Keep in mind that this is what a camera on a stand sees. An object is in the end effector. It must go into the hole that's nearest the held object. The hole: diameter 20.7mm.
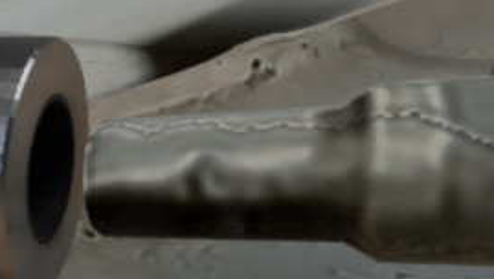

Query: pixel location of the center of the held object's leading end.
(101, 179)
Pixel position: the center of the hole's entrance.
(52, 169)
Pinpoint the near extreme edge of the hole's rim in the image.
(29, 167)
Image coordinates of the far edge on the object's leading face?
(118, 180)
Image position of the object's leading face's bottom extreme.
(101, 238)
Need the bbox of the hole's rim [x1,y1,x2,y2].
[28, 99, 73, 237]
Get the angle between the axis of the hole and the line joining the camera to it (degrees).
72
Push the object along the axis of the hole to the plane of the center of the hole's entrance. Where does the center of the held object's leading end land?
(62, 175)
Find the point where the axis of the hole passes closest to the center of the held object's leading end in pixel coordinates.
(92, 173)
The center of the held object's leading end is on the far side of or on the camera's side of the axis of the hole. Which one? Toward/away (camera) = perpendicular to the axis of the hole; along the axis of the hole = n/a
far side
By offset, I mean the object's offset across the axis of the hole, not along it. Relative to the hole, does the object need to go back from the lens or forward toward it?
Forward toward the lens, 5.6 mm.
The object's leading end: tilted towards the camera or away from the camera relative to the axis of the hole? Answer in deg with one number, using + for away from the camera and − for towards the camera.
3
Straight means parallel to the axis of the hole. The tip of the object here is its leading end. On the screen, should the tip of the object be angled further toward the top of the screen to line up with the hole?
Yes
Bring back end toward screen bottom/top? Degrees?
Toward screen bottom, 6°
